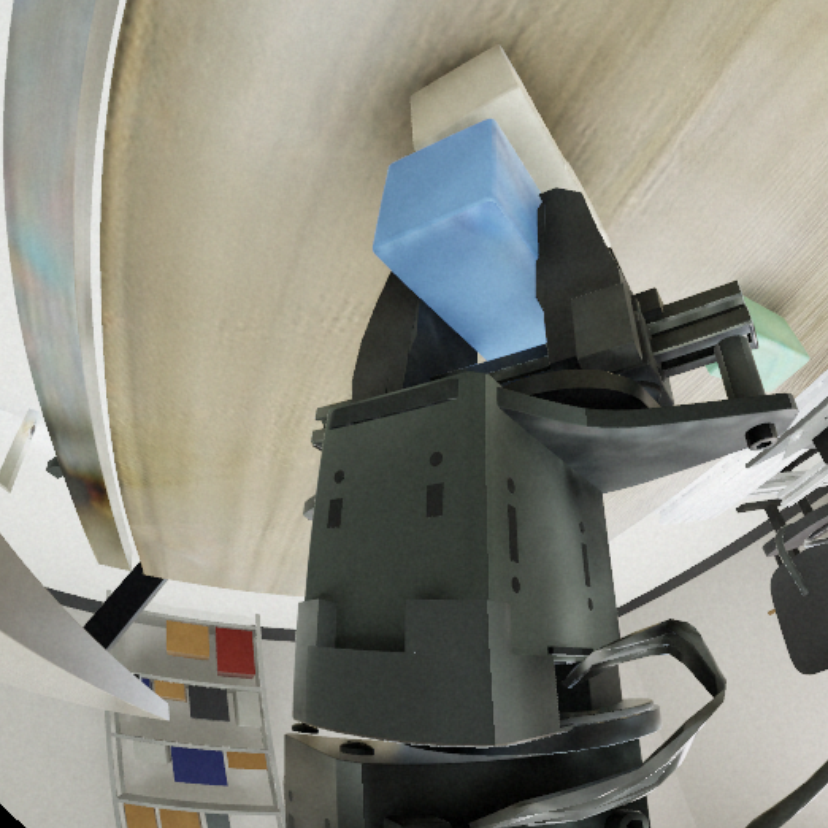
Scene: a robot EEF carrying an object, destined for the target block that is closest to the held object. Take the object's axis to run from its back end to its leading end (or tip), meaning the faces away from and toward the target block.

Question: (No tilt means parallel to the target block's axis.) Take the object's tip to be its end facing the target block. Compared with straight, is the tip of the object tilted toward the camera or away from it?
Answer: The tip is tilted 3° toward the camera.
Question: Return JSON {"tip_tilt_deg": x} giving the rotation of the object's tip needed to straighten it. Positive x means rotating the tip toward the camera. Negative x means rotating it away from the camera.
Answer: {"tip_tilt_deg": -3}
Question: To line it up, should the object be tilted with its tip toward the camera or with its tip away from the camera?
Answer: Tilt it 3° with its tip away from the camera.
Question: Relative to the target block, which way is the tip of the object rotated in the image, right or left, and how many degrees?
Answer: Right, 10 degrees
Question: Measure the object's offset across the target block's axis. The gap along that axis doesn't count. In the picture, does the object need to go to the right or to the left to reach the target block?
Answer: It needs to go to the right.
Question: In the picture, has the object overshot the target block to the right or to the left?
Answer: It has overshot to the left.
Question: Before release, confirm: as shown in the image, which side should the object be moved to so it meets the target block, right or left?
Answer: Right
